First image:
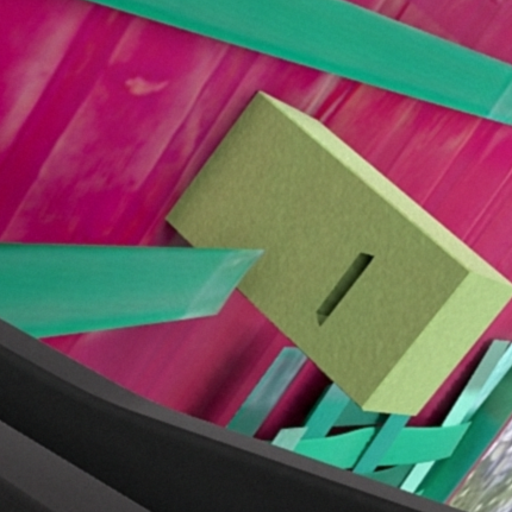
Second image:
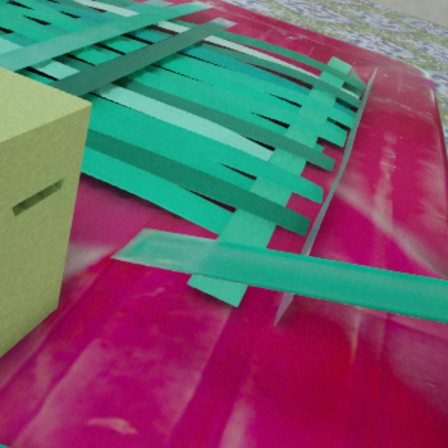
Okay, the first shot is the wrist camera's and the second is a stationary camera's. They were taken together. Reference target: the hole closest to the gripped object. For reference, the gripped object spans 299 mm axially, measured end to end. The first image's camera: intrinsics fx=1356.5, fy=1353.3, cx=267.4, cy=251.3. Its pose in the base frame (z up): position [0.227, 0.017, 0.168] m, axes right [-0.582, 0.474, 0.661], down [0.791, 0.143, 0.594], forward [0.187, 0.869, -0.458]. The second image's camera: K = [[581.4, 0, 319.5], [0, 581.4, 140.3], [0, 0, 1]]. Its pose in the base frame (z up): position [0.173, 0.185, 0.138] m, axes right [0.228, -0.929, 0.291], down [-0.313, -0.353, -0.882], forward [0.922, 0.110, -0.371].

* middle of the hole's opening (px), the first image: [342, 287]
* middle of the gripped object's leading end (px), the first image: [240, 281]
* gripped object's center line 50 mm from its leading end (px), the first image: [140, 285]
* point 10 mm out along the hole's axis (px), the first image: [319, 280]
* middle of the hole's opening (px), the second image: [39, 196]
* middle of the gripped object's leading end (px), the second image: [126, 242]
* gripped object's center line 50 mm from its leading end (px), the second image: [334, 281]
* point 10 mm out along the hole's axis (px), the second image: [80, 213]
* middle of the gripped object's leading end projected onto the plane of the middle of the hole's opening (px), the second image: [58, 214]
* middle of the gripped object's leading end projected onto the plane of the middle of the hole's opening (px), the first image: [286, 292]
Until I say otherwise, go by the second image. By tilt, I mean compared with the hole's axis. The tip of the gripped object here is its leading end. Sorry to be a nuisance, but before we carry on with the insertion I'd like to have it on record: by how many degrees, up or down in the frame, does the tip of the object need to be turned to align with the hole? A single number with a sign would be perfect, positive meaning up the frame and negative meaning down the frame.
+11°
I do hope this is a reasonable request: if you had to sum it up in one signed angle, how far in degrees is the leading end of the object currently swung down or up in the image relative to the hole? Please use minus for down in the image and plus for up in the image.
-11°
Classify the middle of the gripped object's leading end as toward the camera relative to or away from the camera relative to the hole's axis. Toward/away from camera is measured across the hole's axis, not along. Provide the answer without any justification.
away
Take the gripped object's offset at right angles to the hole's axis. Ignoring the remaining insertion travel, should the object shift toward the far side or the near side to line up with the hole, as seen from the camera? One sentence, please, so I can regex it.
It should shift toward the near side.
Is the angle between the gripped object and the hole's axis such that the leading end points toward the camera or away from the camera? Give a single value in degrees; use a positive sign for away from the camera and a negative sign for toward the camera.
10
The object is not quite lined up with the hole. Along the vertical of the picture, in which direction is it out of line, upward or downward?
Downward
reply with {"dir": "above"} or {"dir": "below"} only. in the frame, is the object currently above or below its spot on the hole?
{"dir": "below"}
